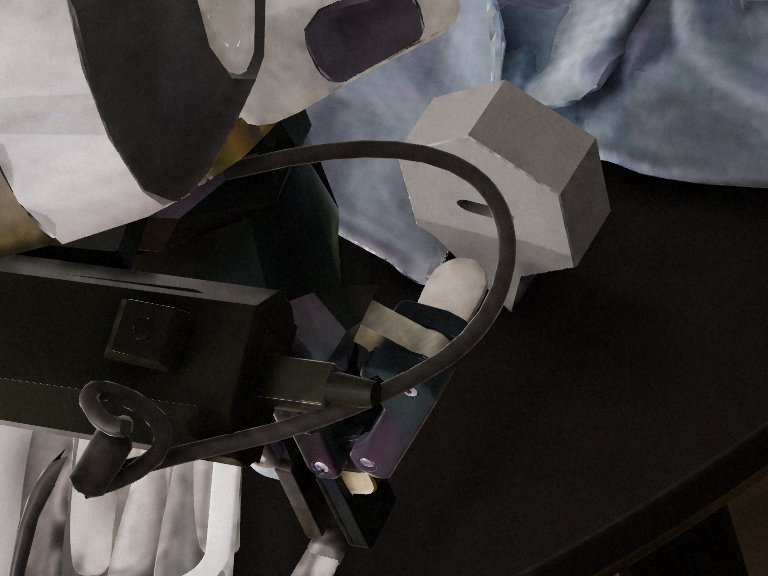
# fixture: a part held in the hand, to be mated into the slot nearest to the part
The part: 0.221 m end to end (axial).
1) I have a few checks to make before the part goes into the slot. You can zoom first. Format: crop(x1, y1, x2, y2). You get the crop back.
crop(410, 180, 580, 350)
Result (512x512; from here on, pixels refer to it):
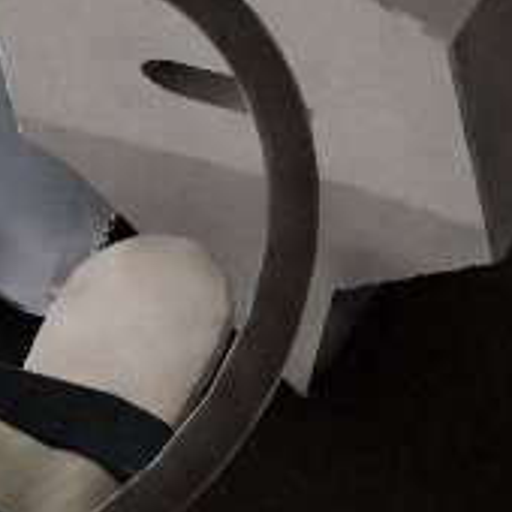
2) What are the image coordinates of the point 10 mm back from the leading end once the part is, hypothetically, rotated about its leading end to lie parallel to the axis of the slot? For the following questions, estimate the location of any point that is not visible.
x=138, y=304
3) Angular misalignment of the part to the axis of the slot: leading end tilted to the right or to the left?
left
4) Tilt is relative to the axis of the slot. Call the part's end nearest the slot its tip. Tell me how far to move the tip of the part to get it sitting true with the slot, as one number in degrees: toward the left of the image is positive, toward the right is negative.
-5.9°
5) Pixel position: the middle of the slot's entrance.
x=227, y=92
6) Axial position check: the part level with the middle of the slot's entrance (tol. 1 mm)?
no
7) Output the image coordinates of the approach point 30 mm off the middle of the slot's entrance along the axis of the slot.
x=101, y=285
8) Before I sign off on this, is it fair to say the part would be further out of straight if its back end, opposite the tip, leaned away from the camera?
Yes
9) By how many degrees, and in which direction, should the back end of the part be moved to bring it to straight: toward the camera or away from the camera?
3.9°, toward the camera
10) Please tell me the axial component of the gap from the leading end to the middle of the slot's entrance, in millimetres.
12.4
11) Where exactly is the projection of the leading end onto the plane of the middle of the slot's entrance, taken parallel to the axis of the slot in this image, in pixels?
x=231, y=161
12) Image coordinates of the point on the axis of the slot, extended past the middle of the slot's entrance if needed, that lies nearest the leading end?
x=175, y=171
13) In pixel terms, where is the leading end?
x=180, y=240
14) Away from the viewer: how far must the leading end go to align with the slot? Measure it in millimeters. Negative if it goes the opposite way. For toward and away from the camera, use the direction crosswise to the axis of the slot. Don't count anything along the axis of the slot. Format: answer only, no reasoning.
-11.3
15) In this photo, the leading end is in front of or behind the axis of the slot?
behind
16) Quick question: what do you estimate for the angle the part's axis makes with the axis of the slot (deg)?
7.0
